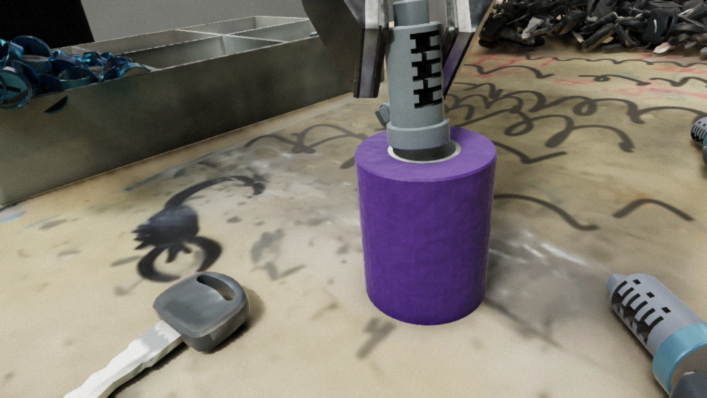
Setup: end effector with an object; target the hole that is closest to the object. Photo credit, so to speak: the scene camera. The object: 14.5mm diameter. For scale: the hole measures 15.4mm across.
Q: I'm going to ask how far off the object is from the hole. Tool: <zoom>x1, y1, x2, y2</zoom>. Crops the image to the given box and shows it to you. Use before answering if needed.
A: <zoom>260, 0, 540, 280</zoom>
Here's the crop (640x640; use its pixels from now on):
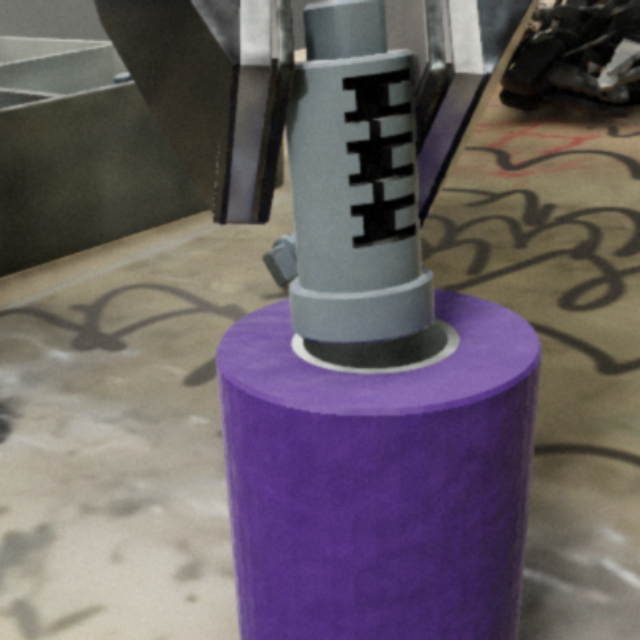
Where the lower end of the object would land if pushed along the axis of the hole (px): (362, 350)
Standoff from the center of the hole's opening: 3 mm
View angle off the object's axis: 74 degrees
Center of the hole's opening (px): (374, 339)
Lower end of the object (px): (362, 324)
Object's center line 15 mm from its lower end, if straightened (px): (361, 179)
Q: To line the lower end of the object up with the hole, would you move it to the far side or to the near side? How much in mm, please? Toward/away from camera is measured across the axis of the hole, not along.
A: 3 mm to the far side
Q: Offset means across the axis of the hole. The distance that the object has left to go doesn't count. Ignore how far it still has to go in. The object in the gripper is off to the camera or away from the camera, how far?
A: To the camera, 3 mm.
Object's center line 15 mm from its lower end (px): (353, 176)
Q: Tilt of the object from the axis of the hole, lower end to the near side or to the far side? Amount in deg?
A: 6 degrees to the near side
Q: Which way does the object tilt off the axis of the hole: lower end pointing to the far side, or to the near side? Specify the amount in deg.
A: 6 degrees to the near side
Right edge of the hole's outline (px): (448, 337)
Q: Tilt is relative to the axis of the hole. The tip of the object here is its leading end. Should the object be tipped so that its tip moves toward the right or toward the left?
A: Its tip should move toward the left.
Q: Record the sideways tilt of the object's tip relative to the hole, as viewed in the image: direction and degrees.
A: Right, 3°
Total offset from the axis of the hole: 3 mm
